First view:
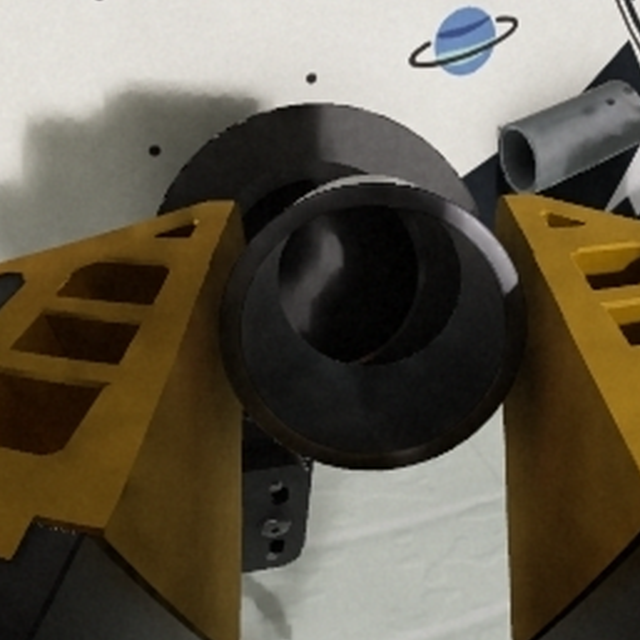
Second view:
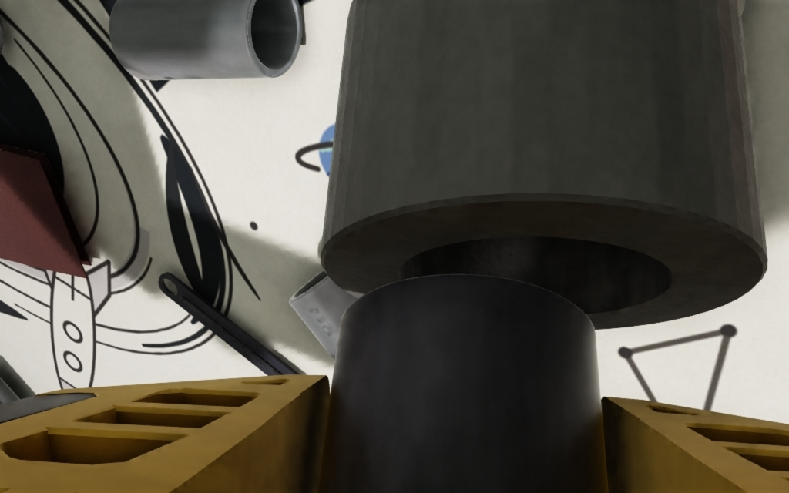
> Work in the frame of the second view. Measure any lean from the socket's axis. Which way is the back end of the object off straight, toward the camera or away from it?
Toward the camera, by 13°.
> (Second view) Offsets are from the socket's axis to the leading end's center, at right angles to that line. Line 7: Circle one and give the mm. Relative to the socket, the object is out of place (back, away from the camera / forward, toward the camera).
Forward, toward the camera, 3.8 mm
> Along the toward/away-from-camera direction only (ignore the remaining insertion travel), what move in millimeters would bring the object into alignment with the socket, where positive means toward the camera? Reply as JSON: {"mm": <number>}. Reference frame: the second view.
{"mm": -3.8}
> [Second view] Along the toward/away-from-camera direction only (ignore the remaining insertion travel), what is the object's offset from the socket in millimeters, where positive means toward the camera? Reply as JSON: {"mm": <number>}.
{"mm": 3.8}
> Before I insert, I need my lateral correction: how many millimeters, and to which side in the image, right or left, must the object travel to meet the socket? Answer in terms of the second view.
8.9 mm, right
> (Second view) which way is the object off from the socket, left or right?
left
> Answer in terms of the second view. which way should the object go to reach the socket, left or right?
right
